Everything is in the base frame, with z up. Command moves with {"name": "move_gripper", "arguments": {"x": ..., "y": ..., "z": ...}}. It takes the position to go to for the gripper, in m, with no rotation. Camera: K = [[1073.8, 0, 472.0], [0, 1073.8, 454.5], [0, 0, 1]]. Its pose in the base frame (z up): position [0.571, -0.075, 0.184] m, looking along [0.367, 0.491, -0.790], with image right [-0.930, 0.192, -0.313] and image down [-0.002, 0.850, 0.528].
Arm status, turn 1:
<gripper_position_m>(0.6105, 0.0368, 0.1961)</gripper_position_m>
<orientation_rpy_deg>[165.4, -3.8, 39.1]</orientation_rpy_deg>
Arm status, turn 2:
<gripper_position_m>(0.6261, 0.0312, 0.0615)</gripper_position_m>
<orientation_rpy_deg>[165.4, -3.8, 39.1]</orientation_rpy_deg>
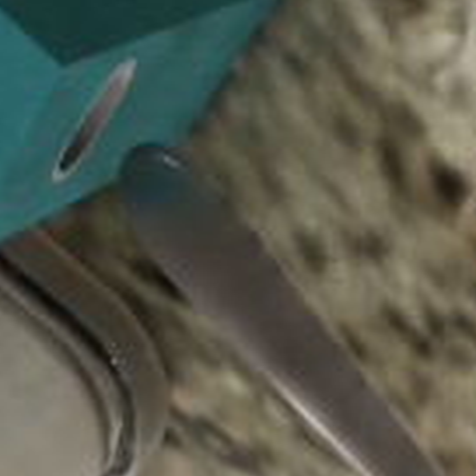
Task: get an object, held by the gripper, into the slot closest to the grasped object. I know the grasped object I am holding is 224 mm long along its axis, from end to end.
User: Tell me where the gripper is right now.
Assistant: (0.6261, 0.0312, 0.0615)
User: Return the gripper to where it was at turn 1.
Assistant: {"name": "move_gripper", "arguments": {"x": 0.6105, "y": 0.0368, "z": 0.1961}}
